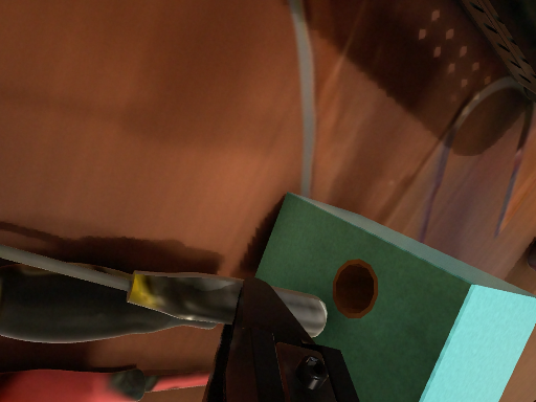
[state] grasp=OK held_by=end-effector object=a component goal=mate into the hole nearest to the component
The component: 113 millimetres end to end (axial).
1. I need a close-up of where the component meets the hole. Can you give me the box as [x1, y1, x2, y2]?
[200, 162, 440, 402]
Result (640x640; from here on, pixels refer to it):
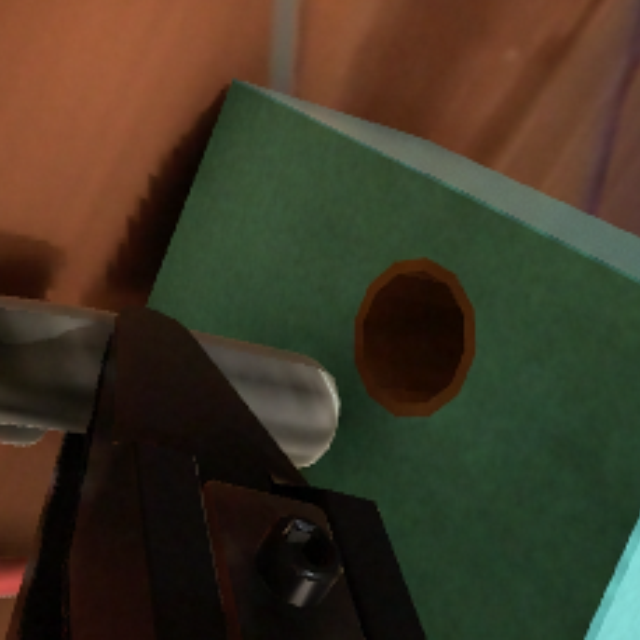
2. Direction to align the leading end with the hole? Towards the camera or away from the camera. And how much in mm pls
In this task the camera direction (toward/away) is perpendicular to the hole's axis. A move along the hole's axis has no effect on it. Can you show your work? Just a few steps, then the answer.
Leading end at [318, 416], hole at [411, 336]
Gap along the axis ≈ 8.3 mm
Pushed straight in, it lands at [369, 420]
Its miss has a component of 36.2 px away from the camera
Scale that way ≈ 6.65 px/mm
Offset = 36.2 / 6.65 = 5.4 mm
Final answer: Towards, 5.4 mm
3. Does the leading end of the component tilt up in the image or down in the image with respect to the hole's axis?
Down
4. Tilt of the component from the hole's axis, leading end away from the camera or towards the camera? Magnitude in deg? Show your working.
Leading end at [318, 416]
30 mm back along its center line: [72, 366]
If it were straight, that would be at [96, 397]
The difference has a component of 34.8 px away from the camera
At about 5.57 px/mm, that's 34.8 / 5.57 = 6.2 mm
Its back end leans asin(6.2 / 30) = 12° that way, so its leading end points towards the camera
Final answer: Towards, 12°
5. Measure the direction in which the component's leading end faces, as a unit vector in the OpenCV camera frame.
[0.88, 0.28, 0.38]
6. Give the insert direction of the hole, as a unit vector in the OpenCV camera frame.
[0.78, 0.23, 0.58]
